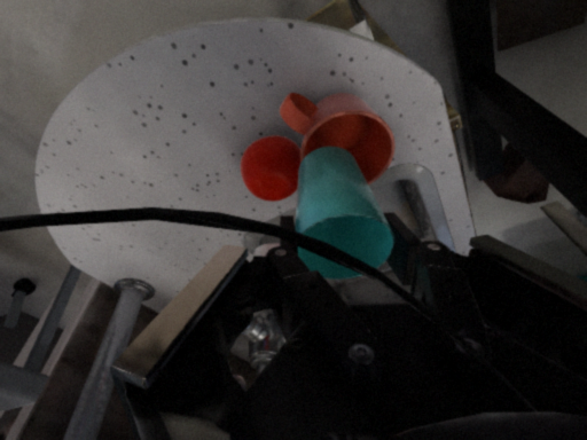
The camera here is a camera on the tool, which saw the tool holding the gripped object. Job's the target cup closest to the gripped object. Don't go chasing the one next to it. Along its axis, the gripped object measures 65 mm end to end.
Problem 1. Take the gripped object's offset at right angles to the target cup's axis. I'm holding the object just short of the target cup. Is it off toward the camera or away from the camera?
It's off away from the camera.
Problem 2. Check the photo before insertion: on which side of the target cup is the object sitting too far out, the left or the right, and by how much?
The left, 13.7 mm
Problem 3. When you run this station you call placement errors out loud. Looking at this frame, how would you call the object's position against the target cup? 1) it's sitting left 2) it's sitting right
1
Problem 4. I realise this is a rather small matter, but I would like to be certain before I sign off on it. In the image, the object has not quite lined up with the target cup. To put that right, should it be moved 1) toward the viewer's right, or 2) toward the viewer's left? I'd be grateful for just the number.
1
